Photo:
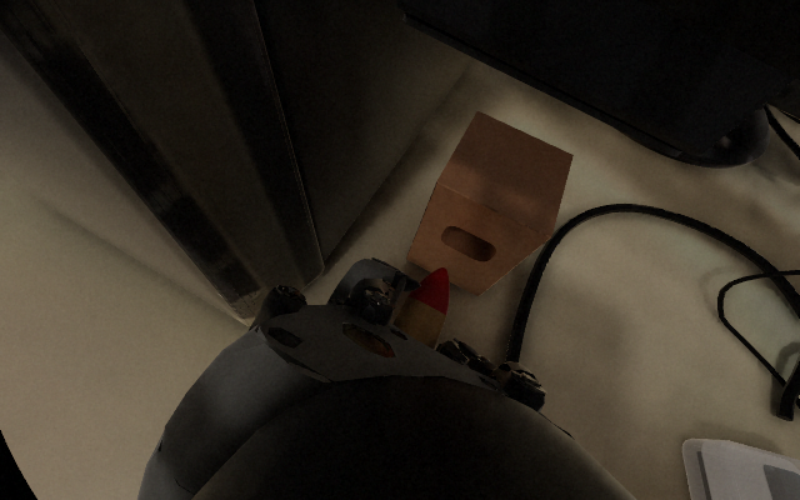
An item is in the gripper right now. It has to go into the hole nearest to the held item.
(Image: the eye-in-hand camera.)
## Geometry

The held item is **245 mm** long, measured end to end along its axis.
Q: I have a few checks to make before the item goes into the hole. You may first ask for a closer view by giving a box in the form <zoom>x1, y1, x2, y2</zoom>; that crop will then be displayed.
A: <zoom>380, 210, 540, 370</zoom>
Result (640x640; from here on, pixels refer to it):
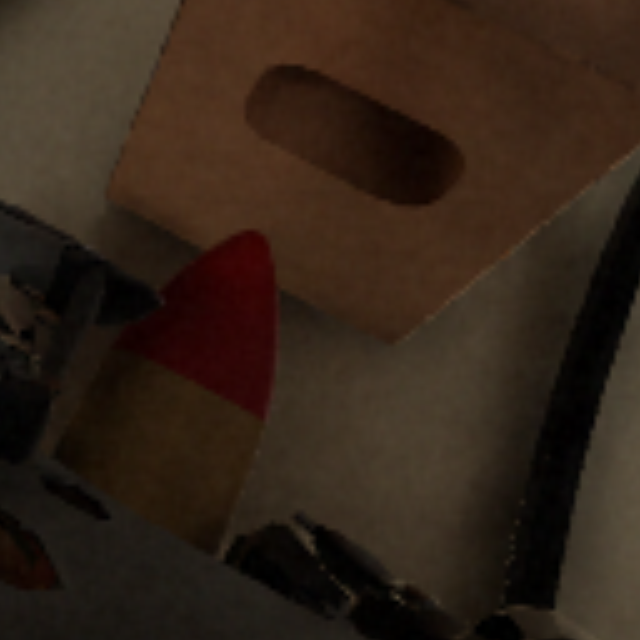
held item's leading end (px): (256, 234)
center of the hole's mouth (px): (350, 138)
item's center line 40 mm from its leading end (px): (135, 497)
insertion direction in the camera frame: [0.44, -0.77, 0.47]
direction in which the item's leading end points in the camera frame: [0.44, -0.81, 0.37]
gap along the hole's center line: 12 mm
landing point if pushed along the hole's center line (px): (287, 166)
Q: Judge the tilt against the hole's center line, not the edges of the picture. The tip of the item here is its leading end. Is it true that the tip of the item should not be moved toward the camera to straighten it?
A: Yes
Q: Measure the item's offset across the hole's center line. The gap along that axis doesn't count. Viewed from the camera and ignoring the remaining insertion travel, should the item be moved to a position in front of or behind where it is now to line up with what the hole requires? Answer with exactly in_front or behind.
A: in_front
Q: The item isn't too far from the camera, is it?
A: Yes, it is.
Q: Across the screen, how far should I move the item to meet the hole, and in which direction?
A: 6 mm to the right
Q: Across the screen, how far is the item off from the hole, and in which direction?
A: 6 mm to the left
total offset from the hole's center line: 14 mm
